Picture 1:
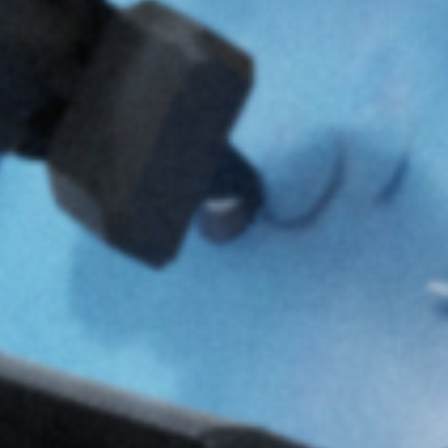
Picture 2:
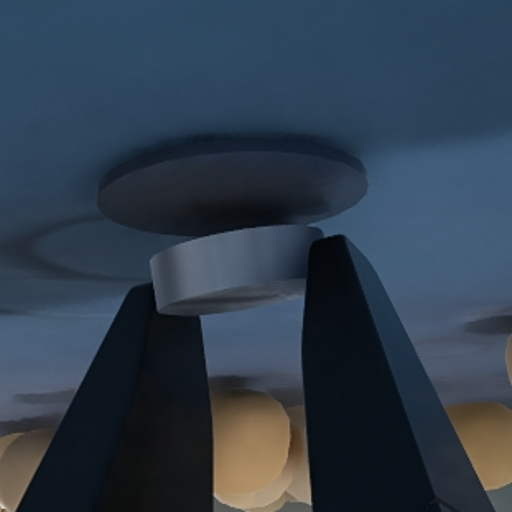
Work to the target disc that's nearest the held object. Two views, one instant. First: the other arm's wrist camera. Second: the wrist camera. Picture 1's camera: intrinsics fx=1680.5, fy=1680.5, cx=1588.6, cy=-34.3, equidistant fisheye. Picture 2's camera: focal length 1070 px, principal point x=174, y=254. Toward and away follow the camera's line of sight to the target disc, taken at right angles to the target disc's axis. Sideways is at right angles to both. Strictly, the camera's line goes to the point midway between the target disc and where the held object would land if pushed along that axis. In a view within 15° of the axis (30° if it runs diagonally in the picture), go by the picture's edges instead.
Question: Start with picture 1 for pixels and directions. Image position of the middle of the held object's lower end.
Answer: x=229, y=184
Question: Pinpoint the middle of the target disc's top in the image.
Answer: x=227, y=200
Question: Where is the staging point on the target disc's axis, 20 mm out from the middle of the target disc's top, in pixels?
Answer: x=192, y=169
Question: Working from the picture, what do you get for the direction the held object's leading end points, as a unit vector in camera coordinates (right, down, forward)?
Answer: [-0.01, 0.68, 0.73]
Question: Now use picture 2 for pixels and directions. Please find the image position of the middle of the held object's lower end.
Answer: x=236, y=248
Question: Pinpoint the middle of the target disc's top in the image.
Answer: x=231, y=199
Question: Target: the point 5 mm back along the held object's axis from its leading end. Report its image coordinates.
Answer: x=243, y=290
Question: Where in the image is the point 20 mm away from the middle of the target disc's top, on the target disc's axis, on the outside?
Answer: x=243, y=378
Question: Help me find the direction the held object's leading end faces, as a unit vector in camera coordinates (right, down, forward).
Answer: [-0.16, -0.97, 0.19]
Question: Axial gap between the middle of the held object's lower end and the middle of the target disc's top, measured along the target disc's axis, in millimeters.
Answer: 4.3 mm
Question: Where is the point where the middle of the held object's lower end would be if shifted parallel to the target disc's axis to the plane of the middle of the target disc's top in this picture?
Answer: x=234, y=212
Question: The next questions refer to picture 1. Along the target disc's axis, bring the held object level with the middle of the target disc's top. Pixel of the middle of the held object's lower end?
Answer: x=236, y=191
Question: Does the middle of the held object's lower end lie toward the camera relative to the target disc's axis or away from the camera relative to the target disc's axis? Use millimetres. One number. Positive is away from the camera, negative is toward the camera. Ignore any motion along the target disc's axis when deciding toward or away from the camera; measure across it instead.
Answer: -1.3
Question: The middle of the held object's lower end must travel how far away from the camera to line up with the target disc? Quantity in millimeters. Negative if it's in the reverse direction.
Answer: 1.3
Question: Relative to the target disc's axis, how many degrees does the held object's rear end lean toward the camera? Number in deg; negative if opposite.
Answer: -4
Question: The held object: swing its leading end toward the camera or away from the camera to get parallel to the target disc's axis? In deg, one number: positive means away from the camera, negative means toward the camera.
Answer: 4
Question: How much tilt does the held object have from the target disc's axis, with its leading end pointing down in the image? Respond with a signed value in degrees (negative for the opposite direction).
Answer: 6
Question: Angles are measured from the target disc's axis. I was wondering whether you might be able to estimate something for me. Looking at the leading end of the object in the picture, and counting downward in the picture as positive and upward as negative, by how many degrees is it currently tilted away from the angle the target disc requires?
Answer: +6°
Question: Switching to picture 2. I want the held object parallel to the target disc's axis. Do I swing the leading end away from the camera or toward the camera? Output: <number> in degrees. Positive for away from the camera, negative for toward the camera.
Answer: 5
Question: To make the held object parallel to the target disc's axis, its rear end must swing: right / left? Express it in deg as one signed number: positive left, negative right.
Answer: 6
